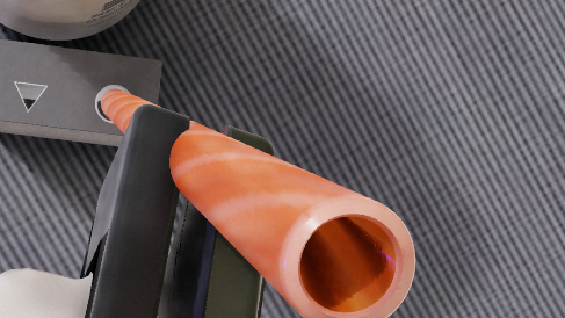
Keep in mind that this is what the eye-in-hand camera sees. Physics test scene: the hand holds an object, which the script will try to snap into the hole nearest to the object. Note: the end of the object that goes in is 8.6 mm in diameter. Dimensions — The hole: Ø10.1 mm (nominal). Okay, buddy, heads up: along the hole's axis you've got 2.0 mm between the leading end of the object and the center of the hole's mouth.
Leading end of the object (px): [115, 103]
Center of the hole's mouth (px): [114, 104]
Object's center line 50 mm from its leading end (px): [129, 112]
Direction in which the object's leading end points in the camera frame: [-0.09, -0.14, 0.99]
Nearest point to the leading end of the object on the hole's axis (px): [115, 103]
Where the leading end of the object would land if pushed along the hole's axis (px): [114, 104]
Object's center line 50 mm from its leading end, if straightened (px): [138, 80]
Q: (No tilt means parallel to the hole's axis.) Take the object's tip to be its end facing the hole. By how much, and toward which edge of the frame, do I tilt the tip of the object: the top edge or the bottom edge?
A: 9° toward the bottom edge
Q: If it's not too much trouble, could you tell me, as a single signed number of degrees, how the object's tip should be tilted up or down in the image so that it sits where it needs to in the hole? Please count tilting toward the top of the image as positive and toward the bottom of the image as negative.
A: -9°
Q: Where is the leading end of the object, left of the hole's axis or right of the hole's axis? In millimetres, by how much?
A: Right, 0.1 mm
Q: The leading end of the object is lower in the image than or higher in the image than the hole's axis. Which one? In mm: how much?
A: Lower, 0.1 mm
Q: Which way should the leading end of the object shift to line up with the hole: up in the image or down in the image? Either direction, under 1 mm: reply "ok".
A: ok
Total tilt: 9°
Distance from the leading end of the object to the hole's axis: 0.2 mm
